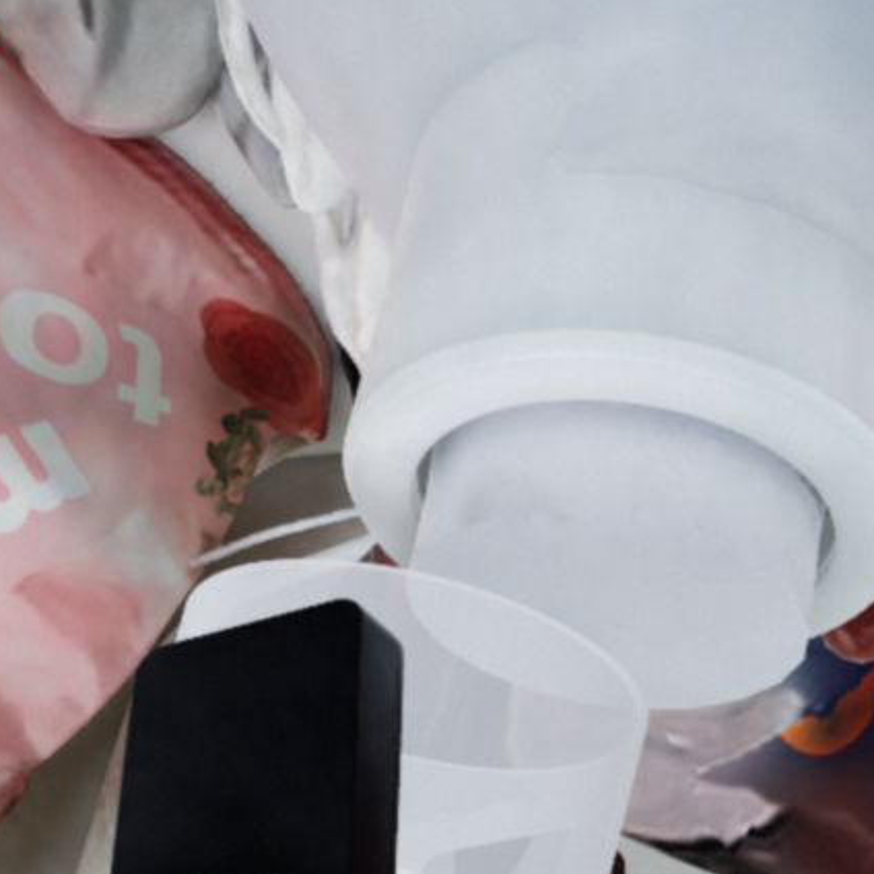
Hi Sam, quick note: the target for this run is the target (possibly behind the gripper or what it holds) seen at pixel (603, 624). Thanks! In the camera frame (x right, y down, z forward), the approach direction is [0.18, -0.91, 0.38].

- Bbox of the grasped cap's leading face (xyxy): [186, 558, 647, 770]
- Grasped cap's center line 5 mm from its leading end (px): (403, 724)
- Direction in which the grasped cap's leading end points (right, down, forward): [0.22, -0.91, 0.35]
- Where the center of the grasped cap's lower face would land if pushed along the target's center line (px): (433, 595)

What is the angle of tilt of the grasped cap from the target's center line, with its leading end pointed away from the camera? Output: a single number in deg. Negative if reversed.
-2

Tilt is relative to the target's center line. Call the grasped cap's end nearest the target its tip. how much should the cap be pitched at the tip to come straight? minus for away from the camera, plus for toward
-2°
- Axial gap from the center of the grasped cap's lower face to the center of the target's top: 9.2 mm
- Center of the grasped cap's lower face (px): (415, 677)
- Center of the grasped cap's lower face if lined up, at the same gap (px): (589, 707)

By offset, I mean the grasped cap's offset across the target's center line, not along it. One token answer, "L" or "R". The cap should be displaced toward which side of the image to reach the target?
R

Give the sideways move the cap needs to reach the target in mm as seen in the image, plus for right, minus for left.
+17.3 mm
